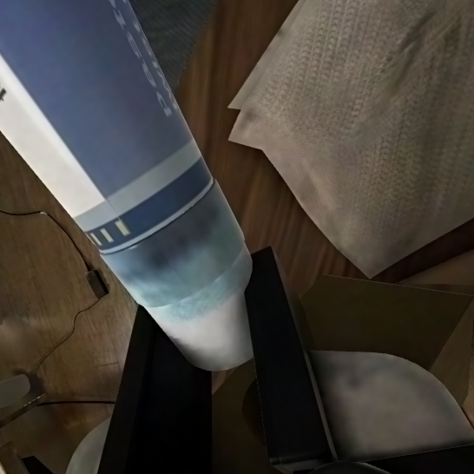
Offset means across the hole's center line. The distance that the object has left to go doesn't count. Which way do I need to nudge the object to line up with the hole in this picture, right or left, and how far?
Right, 3.4 mm

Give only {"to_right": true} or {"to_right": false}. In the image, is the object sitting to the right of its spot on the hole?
{"to_right": false}

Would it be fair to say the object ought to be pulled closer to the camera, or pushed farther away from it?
pulled

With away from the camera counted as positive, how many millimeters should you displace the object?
-4.9 mm
